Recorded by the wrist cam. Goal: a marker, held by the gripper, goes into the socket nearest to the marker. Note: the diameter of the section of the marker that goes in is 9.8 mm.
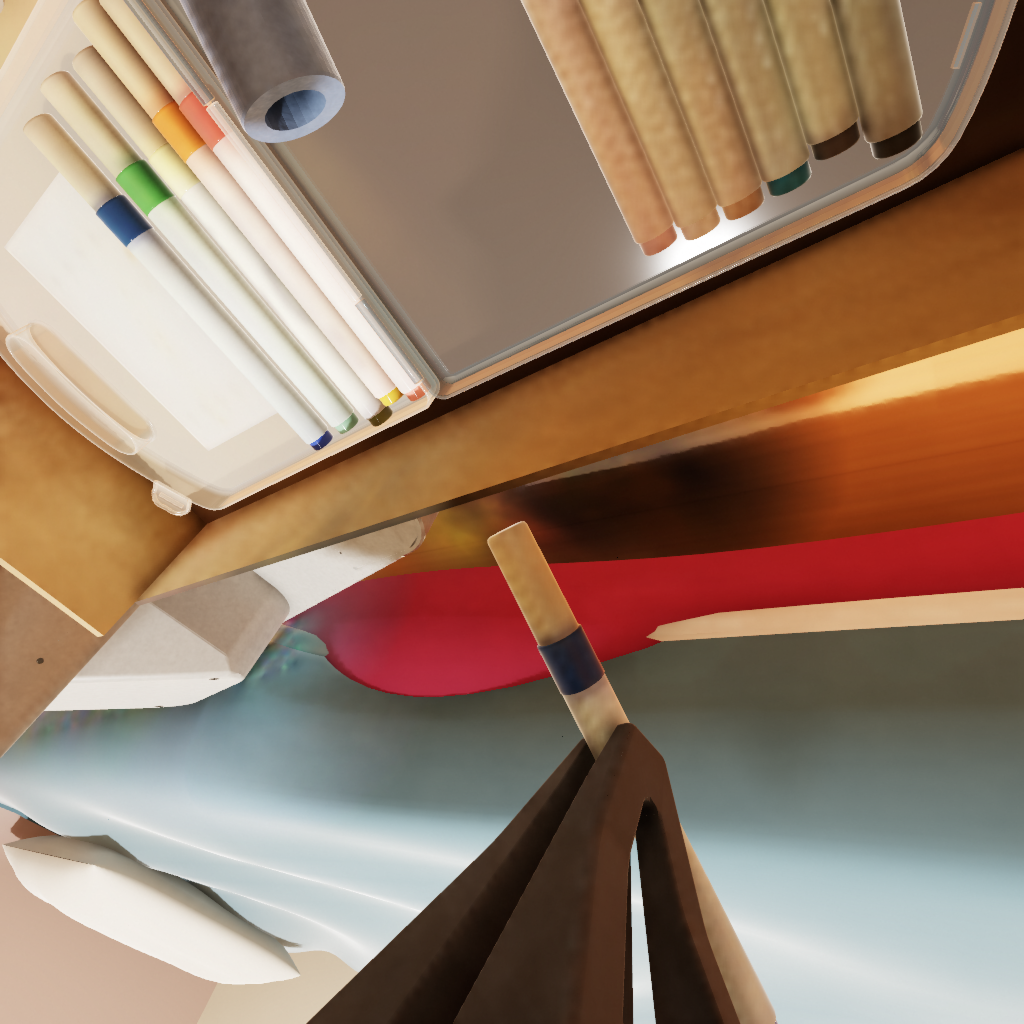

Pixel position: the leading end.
x=505, y=529

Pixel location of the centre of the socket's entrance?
x=295, y=111

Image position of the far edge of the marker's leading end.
x=504, y=528

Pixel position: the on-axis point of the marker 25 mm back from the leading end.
x=556, y=630

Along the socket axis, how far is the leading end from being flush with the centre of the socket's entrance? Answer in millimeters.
87 mm

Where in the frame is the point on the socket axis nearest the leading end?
x=501, y=541

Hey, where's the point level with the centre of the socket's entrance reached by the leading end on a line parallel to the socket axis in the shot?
x=315, y=129

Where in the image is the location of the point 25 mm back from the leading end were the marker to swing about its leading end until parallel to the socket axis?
x=550, y=625

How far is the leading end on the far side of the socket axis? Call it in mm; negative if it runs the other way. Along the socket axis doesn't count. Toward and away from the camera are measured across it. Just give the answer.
9

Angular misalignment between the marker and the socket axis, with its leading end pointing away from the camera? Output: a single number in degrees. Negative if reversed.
11

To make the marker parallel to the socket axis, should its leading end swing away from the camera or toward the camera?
toward

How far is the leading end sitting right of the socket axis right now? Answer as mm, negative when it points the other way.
2
